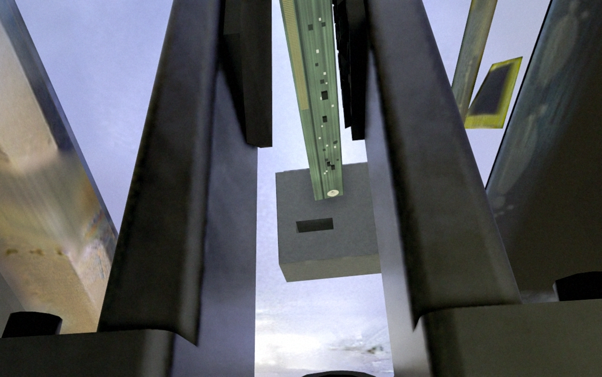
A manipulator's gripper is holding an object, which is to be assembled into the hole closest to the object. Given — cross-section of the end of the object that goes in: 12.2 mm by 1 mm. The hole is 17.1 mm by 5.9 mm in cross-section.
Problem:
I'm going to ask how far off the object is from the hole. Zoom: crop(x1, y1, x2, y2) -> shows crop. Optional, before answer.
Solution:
crop(260, 120, 390, 250)
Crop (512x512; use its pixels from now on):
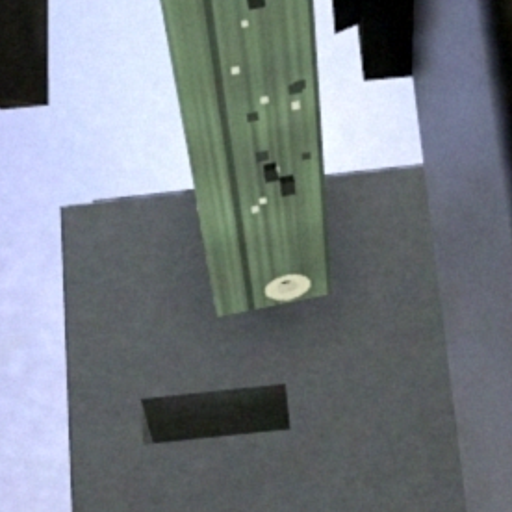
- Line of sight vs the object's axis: 29°
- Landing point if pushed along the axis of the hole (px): (286, 399)
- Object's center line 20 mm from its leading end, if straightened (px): (260, 200)
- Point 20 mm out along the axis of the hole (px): (197, 333)

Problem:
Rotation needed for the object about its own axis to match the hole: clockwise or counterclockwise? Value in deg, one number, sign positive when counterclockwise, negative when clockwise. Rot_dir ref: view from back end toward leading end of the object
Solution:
-6
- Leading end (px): (273, 301)
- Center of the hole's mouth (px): (214, 414)
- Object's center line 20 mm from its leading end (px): (261, 201)
